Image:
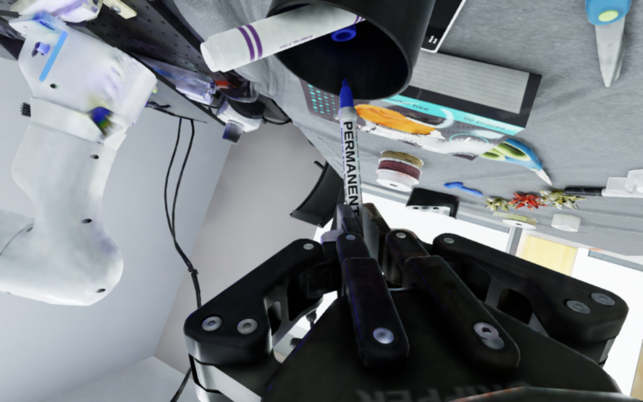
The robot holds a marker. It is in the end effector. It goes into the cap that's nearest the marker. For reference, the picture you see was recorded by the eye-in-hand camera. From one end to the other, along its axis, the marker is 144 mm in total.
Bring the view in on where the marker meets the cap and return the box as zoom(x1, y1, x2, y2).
zoom(260, 10, 400, 150)
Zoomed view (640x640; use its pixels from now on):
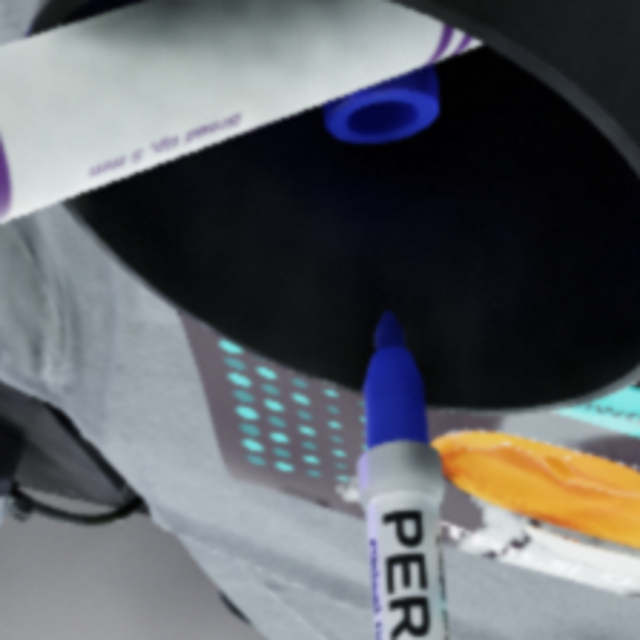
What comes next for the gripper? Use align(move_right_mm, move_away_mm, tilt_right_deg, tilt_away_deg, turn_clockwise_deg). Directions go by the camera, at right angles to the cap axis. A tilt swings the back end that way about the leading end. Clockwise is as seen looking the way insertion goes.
align(1.5, 0.0, 1, 18, 0)
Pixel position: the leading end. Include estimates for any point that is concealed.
(388, 314)
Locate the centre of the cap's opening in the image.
(382, 118)
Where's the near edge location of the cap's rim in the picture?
(380, 102)
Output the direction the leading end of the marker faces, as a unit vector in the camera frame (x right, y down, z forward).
[-0.05, -0.97, 0.22]
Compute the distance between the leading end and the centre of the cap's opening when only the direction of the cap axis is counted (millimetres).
26.2
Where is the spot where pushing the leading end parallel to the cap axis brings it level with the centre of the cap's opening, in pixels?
(371, 120)
